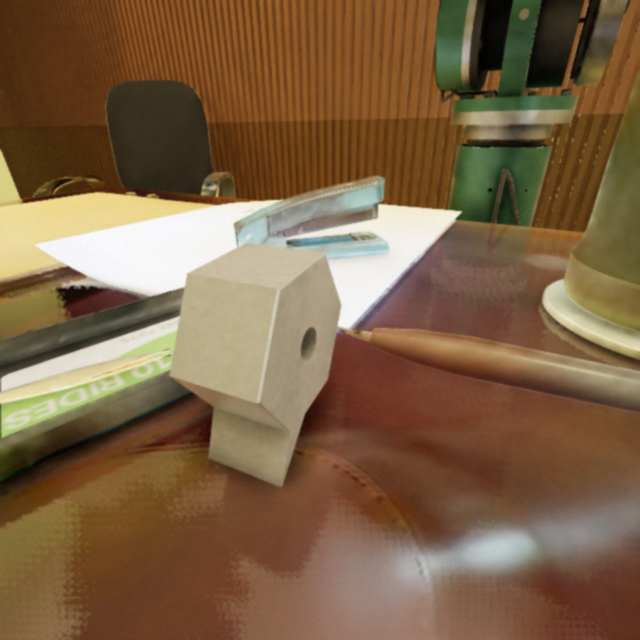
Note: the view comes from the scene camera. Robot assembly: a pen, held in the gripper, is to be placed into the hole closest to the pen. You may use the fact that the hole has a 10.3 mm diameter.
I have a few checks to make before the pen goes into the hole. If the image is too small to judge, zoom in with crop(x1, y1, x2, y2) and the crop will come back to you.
crop(260, 230, 440, 410)
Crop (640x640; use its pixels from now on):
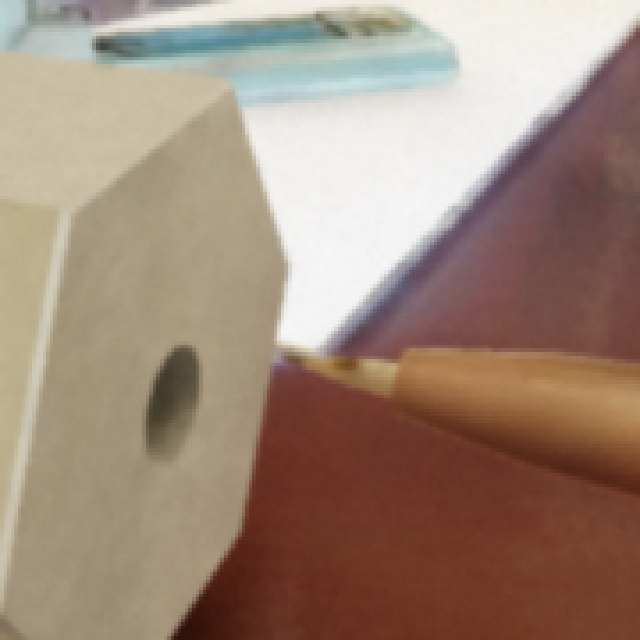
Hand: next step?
Shift the pen 5.8 mm toward the bottom of the picture and 6.2 mm nearer to the camera. Then guide it straight in.
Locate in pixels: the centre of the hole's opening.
[173, 406]
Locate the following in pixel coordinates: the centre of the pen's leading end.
[304, 361]
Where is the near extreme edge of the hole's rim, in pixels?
[148, 402]
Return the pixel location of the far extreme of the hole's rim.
[196, 409]
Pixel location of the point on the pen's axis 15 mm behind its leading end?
[483, 398]
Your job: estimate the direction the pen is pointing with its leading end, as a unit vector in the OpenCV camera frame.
[-0.91, -0.18, 0.38]
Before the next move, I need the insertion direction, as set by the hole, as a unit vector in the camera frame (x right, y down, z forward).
[-0.91, -0.18, 0.37]
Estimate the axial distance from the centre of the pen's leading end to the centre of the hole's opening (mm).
8.0
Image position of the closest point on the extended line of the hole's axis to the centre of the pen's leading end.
[265, 427]
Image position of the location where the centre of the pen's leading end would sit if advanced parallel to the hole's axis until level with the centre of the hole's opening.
[215, 343]
